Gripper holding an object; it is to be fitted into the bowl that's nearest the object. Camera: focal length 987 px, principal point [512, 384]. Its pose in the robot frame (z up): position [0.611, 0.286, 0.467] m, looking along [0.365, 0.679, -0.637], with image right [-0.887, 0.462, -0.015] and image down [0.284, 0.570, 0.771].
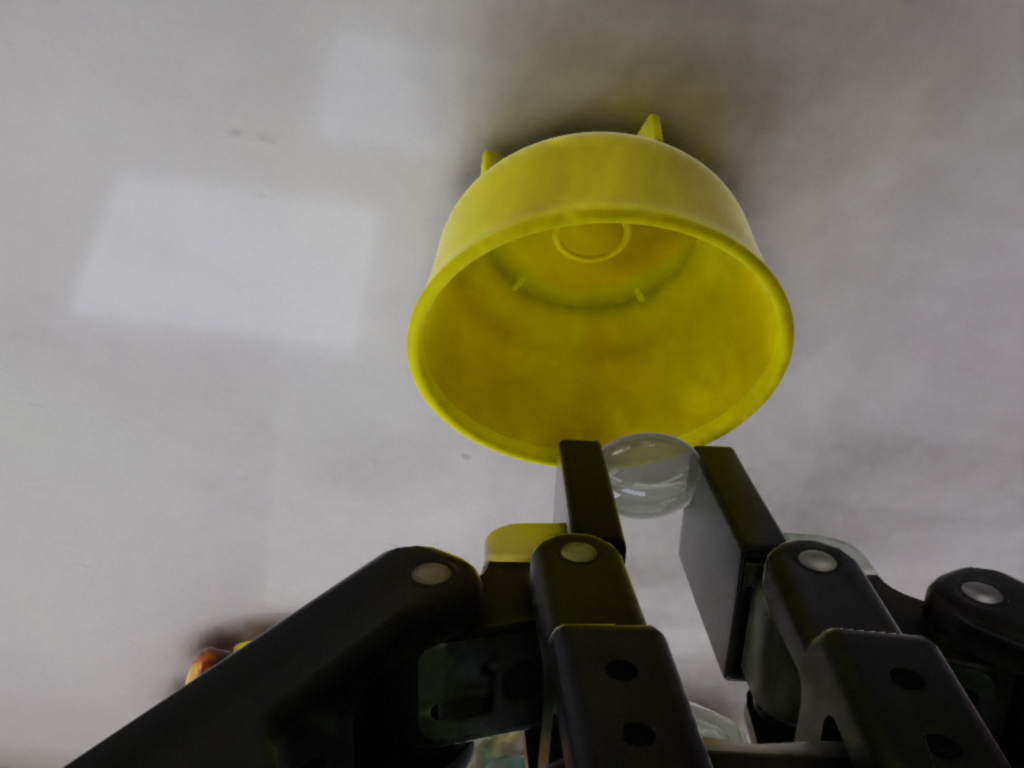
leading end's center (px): [644, 462]
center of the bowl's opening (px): [598, 361]
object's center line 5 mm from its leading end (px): [646, 485]
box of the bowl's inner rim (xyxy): [419, 227, 782, 464]
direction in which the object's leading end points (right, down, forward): [0.01, -0.73, 0.68]
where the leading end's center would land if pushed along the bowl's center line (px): [642, 442]
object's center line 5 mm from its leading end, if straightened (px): [646, 486]
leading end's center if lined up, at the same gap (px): [599, 382]
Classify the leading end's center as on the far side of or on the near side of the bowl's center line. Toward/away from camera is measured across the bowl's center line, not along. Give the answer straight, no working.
far side
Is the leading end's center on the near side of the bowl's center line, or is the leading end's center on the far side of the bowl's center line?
far side
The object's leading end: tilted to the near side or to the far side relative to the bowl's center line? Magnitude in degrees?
far side, 3.5 degrees
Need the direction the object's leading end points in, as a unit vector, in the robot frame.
[0.03, 0.05, -1.00]
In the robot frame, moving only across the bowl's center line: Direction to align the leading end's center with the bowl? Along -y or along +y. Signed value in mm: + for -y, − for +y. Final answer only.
22.7
